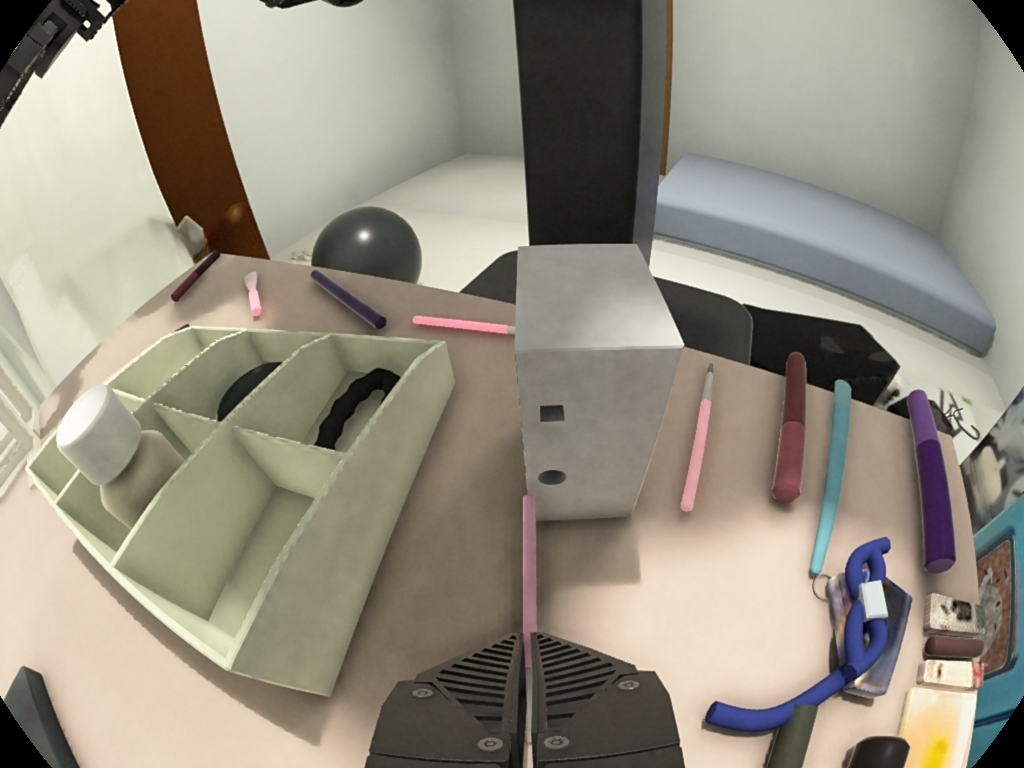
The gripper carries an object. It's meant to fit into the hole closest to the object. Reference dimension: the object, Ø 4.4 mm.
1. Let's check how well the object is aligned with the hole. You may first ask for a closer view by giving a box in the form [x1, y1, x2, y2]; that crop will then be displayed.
[440, 450, 590, 600]
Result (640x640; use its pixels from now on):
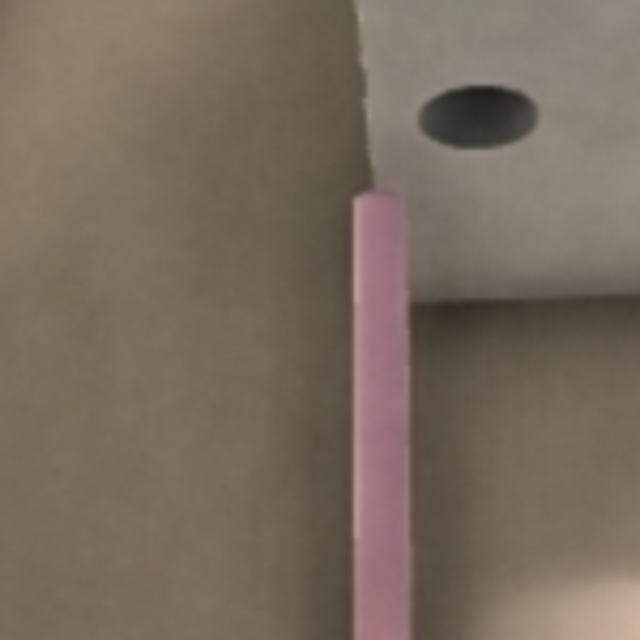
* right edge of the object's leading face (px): (405, 192)
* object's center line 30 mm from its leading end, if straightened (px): (377, 523)
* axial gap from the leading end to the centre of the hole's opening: 0.0024 m
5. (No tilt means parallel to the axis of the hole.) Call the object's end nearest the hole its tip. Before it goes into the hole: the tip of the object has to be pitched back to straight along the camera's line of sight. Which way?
Away from the lens
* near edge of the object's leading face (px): (378, 186)
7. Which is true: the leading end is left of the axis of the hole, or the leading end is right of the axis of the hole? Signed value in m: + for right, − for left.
-0.0084
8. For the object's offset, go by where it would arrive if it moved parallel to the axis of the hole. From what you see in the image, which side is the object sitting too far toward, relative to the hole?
The left
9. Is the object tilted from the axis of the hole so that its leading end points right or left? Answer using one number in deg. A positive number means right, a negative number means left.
0
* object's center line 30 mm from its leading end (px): (383, 541)
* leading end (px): (379, 193)
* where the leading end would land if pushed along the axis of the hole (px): (379, 169)
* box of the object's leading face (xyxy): [354, 186, 405, 199]
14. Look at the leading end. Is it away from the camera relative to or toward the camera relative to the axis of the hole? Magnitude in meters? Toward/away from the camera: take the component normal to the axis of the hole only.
away, 0.0081 m
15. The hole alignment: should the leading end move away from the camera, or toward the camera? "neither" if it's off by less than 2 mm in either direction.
toward
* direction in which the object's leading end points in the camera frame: [0.00, -0.86, 0.51]
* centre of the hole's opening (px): (478, 118)
